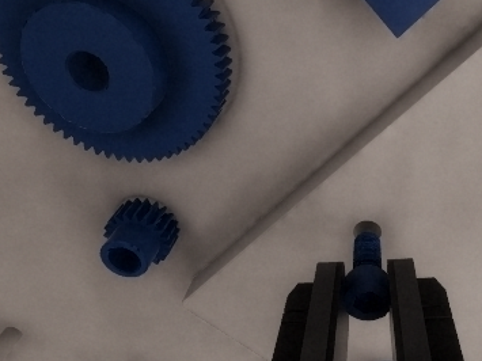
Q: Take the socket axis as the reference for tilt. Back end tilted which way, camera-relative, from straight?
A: Toward the camera.
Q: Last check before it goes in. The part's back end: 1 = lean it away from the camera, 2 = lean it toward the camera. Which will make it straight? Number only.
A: 1
